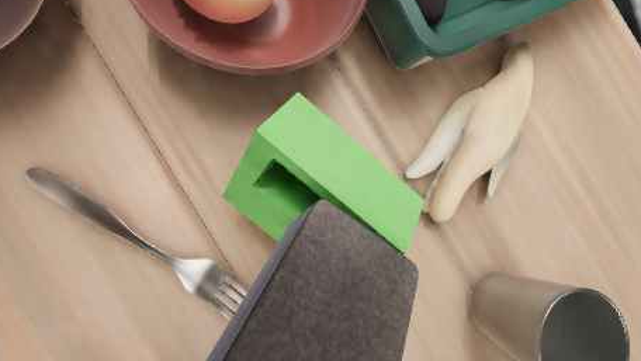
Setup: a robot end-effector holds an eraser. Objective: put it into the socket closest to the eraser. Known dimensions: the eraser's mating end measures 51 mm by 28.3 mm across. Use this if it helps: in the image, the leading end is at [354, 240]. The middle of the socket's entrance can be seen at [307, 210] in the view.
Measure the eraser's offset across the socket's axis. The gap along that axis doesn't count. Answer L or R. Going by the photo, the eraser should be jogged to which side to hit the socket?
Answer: L
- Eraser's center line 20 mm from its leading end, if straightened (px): [334, 281]
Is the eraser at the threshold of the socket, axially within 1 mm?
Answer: No
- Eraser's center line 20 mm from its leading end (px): [337, 283]
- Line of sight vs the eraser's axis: 59.8 deg
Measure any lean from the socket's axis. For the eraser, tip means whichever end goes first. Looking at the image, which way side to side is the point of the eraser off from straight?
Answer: Left
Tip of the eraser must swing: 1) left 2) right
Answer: 2
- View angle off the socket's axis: 60.1 deg
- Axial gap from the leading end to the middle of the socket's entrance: 4.9 mm
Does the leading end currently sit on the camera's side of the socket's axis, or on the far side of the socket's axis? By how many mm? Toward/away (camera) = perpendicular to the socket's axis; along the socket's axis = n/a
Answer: Camera's side, 8.3 mm
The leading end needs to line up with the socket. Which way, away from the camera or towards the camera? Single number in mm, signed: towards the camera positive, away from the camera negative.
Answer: -8.3
